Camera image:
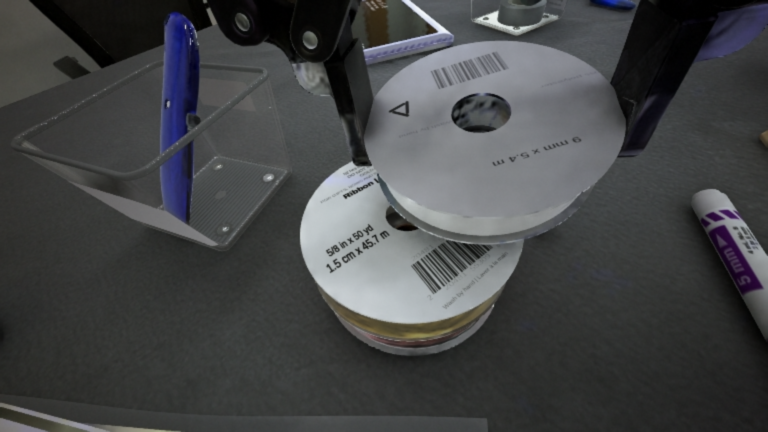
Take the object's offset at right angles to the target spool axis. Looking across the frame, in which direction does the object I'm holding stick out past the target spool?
To the right.
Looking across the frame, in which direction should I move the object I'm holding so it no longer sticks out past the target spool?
To the left.
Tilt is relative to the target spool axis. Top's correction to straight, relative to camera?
9° away from the camera.
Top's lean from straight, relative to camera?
9° toward the camera.
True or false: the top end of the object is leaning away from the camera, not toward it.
False
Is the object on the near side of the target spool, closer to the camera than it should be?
No
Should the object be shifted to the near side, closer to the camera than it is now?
Yes
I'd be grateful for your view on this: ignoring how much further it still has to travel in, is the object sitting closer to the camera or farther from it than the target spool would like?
farther
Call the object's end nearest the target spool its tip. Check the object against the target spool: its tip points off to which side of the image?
Right
